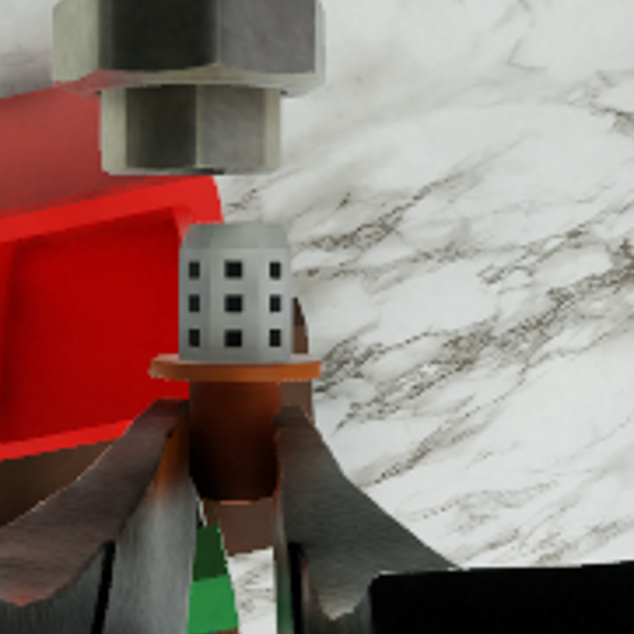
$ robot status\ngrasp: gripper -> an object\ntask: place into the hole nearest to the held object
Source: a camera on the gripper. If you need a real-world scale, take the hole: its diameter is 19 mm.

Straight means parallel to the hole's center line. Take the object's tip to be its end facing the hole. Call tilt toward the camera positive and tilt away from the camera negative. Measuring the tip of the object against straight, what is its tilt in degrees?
-7°
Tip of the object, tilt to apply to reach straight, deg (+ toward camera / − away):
7°
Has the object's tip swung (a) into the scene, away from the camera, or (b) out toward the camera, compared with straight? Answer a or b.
a
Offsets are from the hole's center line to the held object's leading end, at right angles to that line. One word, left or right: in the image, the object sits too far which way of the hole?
right
